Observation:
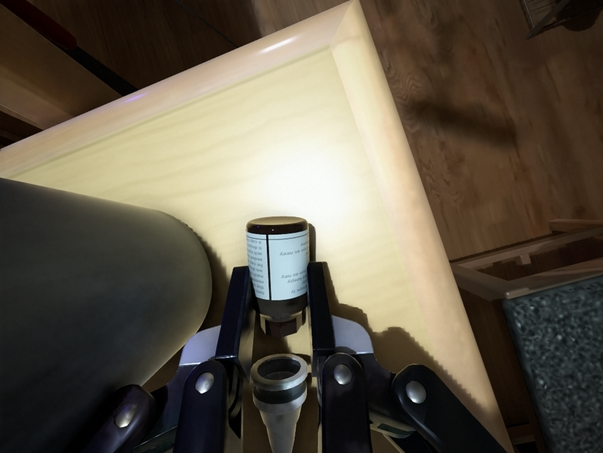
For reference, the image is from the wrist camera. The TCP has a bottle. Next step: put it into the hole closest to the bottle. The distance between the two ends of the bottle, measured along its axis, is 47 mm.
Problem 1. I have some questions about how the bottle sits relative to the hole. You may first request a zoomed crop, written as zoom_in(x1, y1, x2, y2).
zoom_in(180, 193, 440, 453)
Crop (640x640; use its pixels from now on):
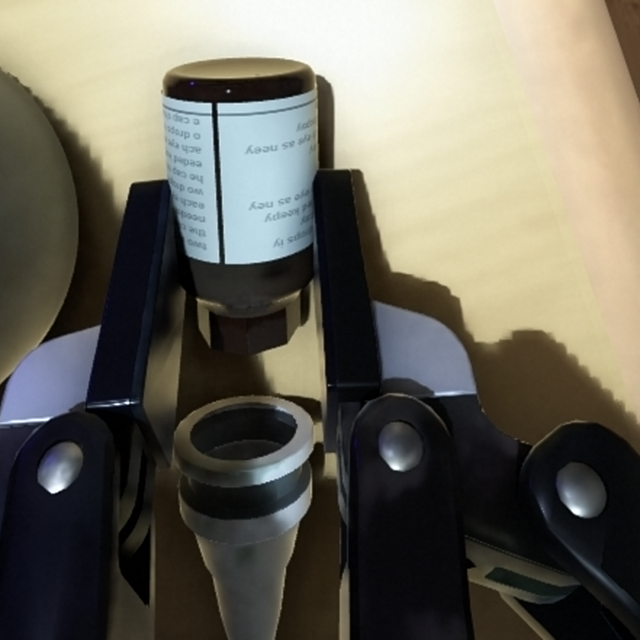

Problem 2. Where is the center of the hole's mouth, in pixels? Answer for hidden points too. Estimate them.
[243, 429]

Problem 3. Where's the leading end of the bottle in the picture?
[249, 325]

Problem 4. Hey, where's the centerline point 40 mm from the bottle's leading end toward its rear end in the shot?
[240, 108]

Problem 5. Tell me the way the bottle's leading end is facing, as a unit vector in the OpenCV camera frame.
[0.03, 0.98, 0.18]

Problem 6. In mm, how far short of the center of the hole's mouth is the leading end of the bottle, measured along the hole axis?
17.0 mm

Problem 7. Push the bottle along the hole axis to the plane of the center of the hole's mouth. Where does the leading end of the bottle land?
[253, 420]

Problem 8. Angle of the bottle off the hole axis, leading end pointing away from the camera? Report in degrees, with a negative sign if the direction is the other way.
11

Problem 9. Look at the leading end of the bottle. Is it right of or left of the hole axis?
Right

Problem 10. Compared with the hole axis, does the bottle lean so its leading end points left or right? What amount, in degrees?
0°

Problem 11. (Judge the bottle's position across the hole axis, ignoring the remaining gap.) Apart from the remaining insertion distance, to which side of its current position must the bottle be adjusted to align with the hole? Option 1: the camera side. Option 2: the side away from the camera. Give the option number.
1

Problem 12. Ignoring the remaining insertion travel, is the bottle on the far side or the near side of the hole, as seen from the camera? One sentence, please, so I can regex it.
It is on the far side.

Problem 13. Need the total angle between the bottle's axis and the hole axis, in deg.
11°
